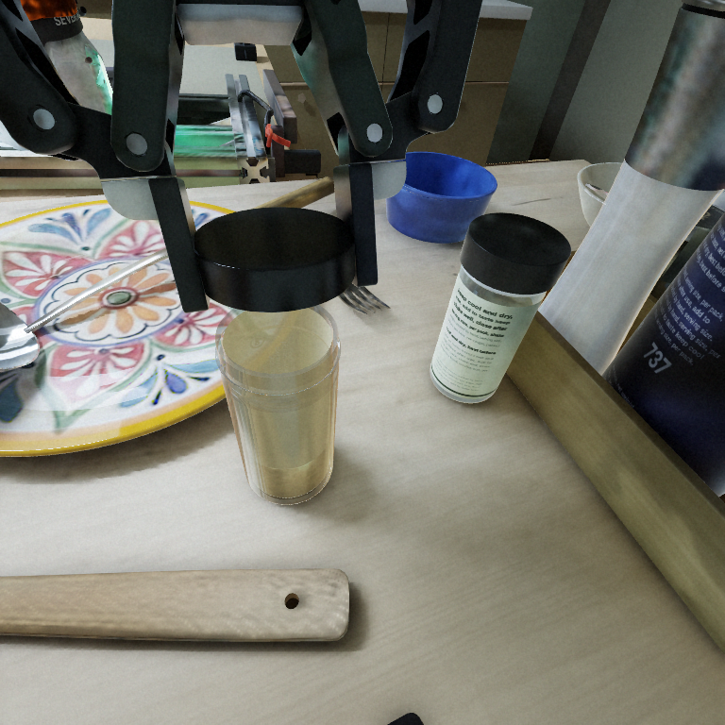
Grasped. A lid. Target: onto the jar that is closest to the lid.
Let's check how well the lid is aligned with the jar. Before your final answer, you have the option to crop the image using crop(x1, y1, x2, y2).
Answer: crop(140, 230, 370, 460)
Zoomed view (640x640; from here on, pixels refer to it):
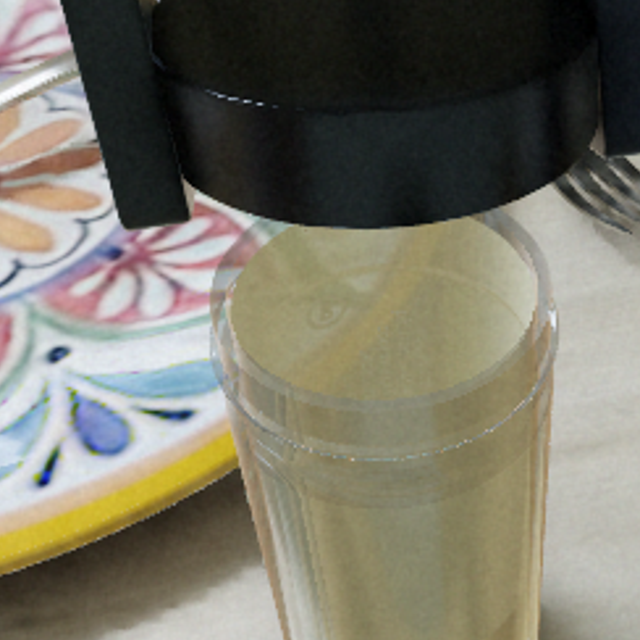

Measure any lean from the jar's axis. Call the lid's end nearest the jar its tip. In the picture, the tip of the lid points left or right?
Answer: right

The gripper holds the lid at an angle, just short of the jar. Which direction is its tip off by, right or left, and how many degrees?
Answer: Right, 2 degrees

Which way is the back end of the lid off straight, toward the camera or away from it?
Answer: Away from the camera, by 8°.

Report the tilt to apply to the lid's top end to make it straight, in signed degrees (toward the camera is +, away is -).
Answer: +8°

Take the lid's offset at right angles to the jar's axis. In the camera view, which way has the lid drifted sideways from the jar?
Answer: To the right

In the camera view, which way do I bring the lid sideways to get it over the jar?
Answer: To the left
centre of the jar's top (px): (384, 285)
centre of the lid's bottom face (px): (386, 116)
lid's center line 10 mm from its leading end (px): (378, 35)
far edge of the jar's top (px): (376, 180)
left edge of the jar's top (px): (207, 296)
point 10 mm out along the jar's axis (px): (379, 227)
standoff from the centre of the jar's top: 26.4 mm
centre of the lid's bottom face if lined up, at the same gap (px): (370, 120)
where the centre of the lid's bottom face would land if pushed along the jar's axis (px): (399, 280)
